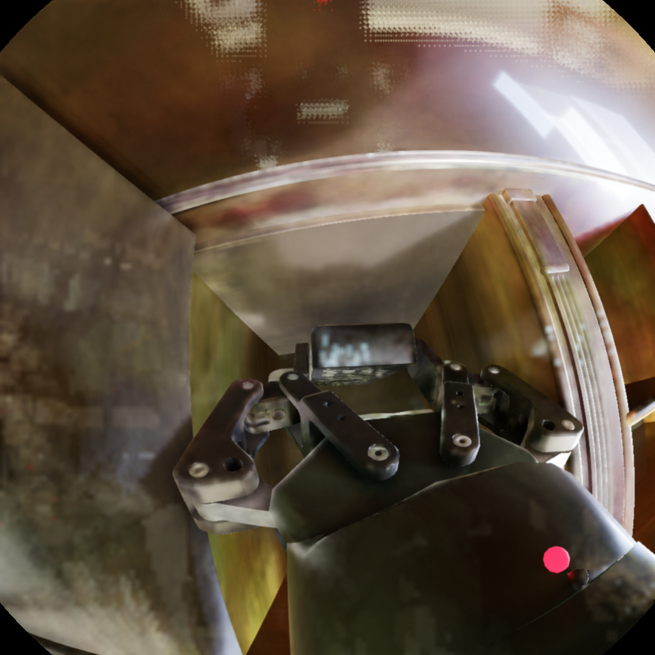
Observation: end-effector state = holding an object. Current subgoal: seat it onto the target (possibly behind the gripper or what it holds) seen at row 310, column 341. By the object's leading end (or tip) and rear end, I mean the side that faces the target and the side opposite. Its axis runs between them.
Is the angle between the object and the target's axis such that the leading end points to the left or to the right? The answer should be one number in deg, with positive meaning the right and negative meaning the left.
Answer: +5.6
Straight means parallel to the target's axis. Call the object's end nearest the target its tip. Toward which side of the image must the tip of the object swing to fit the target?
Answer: Left
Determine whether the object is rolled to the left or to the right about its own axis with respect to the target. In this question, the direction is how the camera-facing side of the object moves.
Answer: Right
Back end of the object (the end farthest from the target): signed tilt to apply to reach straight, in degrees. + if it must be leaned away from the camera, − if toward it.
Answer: -2.6°
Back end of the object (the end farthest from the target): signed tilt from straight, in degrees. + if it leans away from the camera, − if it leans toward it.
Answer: 2.6°
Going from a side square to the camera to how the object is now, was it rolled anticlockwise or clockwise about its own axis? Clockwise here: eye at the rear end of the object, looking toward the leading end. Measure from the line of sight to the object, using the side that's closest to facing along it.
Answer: Clockwise
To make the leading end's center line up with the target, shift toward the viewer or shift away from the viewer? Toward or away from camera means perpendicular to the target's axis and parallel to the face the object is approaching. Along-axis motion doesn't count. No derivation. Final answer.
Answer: Away
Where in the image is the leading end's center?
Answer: [348, 347]
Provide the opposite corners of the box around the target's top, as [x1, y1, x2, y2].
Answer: [176, 209, 487, 355]
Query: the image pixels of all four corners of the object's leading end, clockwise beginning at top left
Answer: [312, 323], [413, 321], [367, 359], [310, 361]
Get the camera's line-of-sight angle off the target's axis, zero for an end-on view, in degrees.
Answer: 69.1
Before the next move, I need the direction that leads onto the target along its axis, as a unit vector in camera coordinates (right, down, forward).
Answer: [-0.14, -0.94, 0.31]
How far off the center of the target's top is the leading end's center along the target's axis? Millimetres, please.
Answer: 34.1 mm
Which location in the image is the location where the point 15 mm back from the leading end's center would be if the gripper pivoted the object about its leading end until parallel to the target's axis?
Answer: [351, 366]
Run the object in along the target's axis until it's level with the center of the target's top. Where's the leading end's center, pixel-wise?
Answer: [341, 305]
